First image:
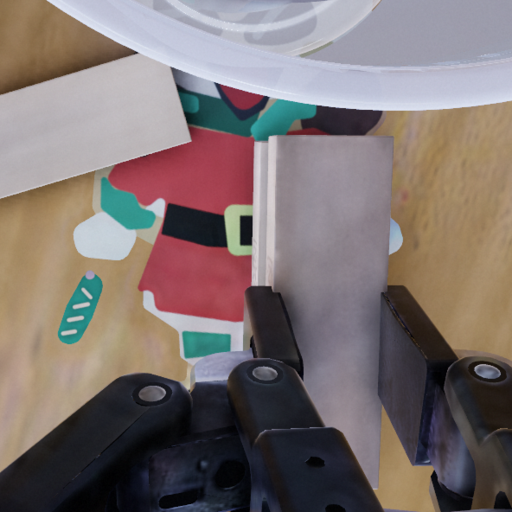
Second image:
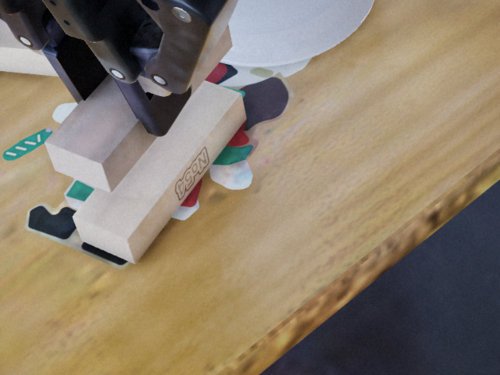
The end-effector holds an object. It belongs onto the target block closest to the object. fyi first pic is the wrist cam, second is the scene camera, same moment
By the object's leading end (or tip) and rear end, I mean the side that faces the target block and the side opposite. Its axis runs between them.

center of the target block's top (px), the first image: [303, 289]
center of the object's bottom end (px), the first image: [317, 304]
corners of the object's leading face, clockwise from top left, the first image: [268, 135], [376, 136], [363, 462], [262, 462]
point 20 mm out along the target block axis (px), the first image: [318, 307]
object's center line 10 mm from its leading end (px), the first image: [325, 314]
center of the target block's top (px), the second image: [159, 152]
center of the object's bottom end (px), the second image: [146, 106]
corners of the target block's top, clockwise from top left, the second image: [188, 73], [243, 92], [127, 241], [70, 216]
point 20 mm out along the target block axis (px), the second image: [148, 115]
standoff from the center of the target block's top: 22.9 mm
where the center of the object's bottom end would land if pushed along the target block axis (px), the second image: [159, 149]
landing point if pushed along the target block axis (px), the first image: [300, 284]

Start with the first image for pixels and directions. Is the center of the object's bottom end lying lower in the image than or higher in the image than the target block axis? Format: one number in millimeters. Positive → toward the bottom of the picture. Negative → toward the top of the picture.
-1.4

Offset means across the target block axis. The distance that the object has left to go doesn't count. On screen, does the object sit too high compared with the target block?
Yes

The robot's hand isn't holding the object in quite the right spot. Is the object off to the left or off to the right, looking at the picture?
It's off to the left.

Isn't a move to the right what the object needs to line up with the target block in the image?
Yes

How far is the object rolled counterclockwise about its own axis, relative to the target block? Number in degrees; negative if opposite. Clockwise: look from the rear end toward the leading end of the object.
0

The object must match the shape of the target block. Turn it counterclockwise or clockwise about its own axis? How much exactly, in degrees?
0 deg

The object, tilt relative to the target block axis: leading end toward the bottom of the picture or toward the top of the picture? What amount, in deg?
1 deg down
